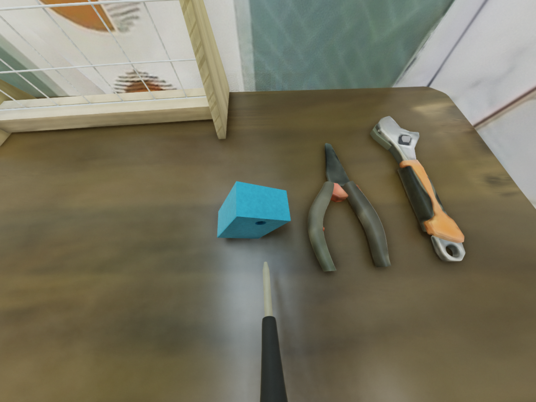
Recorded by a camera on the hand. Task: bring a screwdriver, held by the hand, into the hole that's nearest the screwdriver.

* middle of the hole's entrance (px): [260, 223]
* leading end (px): [265, 262]
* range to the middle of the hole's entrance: 12.9 cm
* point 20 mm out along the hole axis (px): [262, 248]
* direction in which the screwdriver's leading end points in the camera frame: [-0.07, -0.63, 0.77]
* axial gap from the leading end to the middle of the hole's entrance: 29.4 mm
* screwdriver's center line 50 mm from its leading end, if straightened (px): [271, 349]
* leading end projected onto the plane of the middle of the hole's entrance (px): [262, 224]
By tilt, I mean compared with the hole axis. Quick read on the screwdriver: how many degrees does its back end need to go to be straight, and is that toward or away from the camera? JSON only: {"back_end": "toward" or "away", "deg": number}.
{"back_end": "away", "deg": 25.6}
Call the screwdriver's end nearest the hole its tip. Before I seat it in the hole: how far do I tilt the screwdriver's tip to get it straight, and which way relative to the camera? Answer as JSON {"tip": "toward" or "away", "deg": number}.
{"tip": "toward", "deg": 25.6}
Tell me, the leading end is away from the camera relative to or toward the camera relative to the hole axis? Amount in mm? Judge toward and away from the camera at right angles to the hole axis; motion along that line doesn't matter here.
Can't tell exactly from this view: somewhere between 2.0 mm toward and 10.0 mm away. I'd look again from closer, or from another side.
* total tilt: 25.6 degrees
